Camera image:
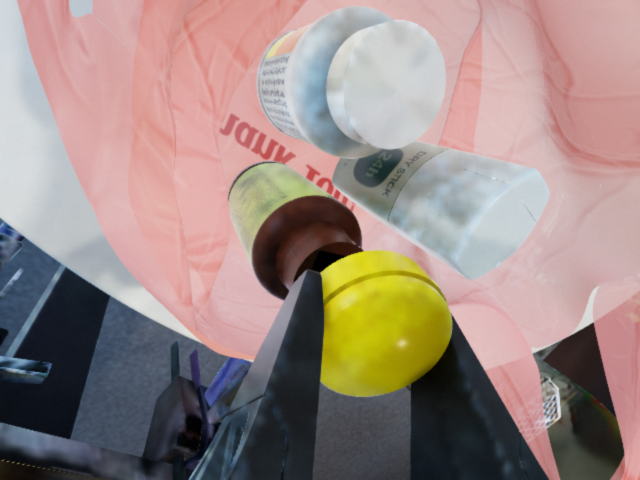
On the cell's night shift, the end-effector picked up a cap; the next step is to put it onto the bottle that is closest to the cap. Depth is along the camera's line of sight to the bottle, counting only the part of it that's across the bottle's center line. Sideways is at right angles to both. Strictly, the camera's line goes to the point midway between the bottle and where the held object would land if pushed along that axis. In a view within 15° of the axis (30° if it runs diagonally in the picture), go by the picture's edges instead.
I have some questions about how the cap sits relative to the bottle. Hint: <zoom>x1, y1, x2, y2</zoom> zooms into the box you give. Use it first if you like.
<zoom>210, 180, 430, 400</zoom>
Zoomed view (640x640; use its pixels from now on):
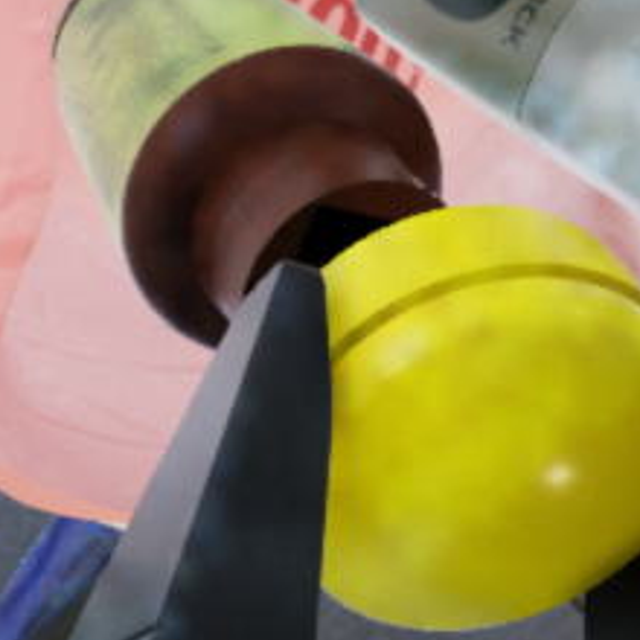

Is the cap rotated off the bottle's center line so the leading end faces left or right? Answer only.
Right

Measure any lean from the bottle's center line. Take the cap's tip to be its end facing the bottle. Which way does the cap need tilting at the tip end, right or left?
Left

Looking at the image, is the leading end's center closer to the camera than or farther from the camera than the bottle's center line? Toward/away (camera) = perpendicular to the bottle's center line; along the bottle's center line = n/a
Closer

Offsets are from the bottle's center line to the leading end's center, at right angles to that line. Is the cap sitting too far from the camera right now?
No
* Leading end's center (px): (453, 377)
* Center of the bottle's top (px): (360, 295)
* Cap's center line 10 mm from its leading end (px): (486, 446)
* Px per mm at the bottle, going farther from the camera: 6.4
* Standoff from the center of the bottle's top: 26.3 mm
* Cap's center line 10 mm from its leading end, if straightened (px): (504, 437)
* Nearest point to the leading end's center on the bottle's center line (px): (460, 419)
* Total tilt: 11°
